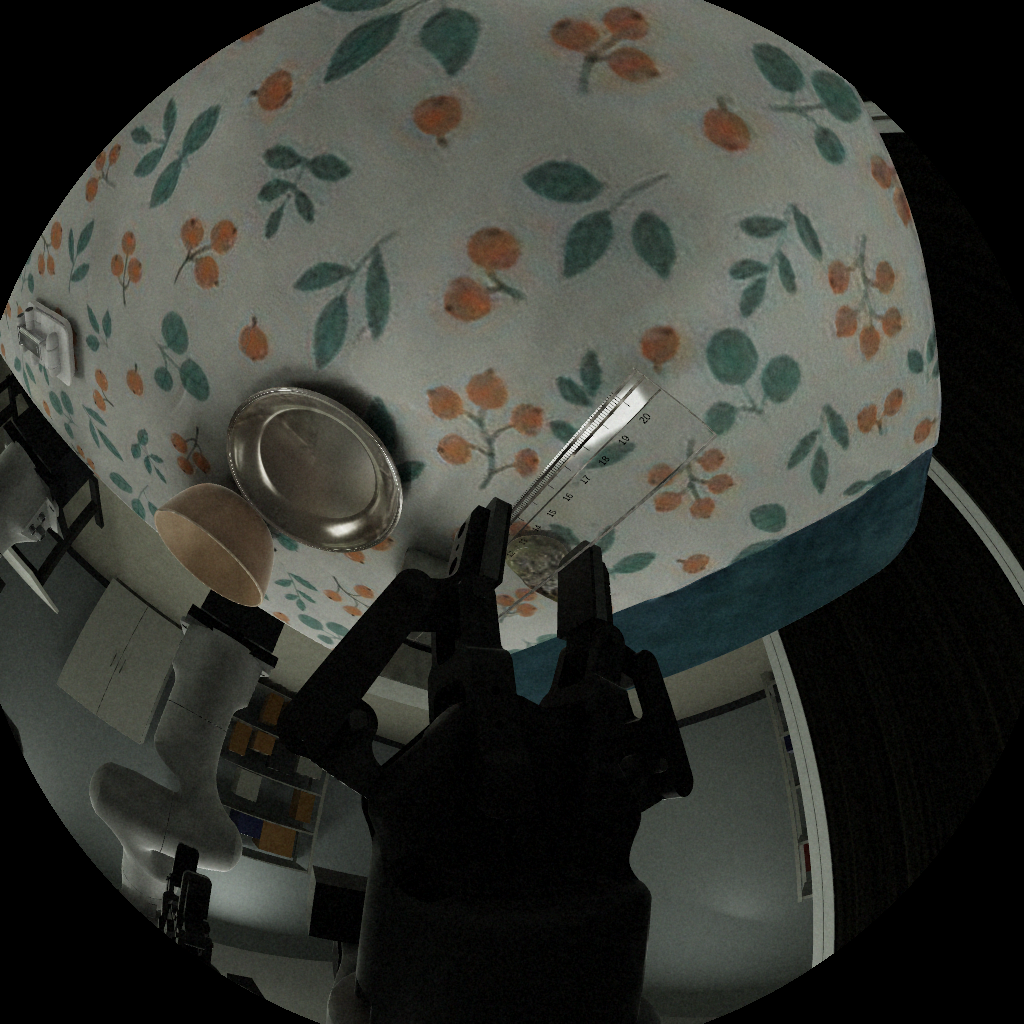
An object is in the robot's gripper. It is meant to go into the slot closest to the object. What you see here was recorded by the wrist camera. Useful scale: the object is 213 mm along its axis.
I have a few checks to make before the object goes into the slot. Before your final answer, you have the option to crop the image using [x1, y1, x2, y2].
[360, 600, 460, 700]
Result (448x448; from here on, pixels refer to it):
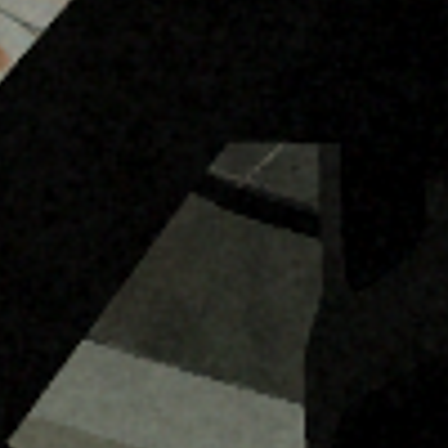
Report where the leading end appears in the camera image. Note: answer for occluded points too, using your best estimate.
(295,203)
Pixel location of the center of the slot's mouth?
(289,214)
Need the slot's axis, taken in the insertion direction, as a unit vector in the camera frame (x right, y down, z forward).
[-0.45, 0.65, 0.61]
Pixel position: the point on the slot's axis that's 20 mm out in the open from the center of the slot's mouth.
(327,164)
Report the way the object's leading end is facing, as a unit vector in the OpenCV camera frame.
[-0.50, 0.57, 0.65]
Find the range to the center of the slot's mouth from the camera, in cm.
26.5 cm
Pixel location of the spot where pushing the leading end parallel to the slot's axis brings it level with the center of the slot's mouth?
(287,213)
